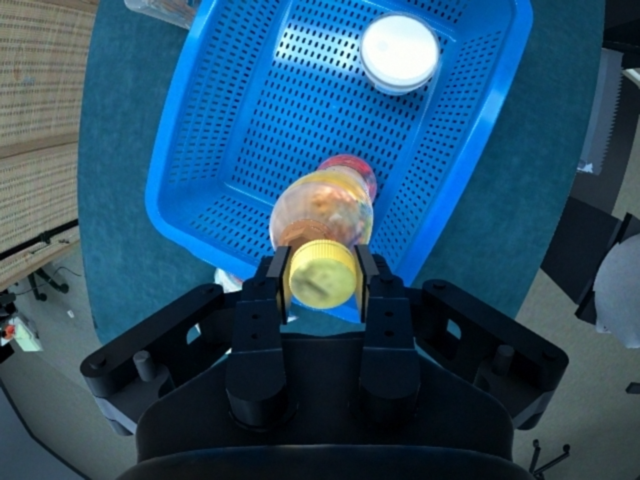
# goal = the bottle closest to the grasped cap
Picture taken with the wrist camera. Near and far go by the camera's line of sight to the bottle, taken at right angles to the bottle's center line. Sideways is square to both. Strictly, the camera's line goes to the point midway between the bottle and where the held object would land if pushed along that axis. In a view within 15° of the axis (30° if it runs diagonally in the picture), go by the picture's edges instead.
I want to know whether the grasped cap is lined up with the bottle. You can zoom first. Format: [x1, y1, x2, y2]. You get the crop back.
[250, 170, 400, 320]
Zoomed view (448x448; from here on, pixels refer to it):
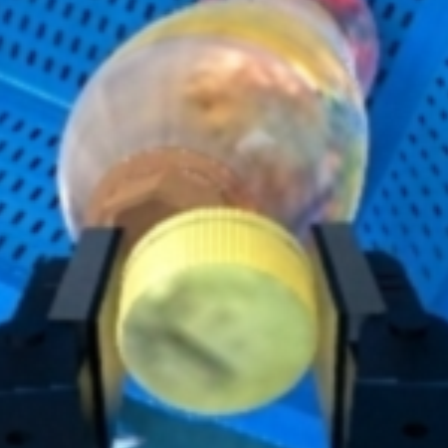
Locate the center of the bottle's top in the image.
x=157, y=262
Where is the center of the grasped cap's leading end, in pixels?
x=218, y=290
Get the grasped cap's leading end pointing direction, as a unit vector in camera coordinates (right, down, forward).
[-0.01, -0.50, 0.86]
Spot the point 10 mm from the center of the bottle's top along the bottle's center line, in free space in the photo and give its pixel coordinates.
x=144, y=286
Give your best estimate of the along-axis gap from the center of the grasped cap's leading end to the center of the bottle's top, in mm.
5.6 mm
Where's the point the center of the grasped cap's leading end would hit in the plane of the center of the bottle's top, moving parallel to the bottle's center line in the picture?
x=223, y=276
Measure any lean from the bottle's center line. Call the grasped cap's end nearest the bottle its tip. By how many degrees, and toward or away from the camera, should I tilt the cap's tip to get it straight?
6 degrees, away from the camera.
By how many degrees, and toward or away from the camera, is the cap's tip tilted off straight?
6 degrees, toward the camera.
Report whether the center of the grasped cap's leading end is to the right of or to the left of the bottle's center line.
right
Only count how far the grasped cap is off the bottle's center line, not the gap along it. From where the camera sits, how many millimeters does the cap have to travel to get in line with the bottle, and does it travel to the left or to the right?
10.8 mm, to the left
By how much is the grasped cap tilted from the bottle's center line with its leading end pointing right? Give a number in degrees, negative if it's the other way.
-12
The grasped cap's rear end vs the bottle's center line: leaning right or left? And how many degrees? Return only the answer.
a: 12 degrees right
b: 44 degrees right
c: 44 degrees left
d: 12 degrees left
a
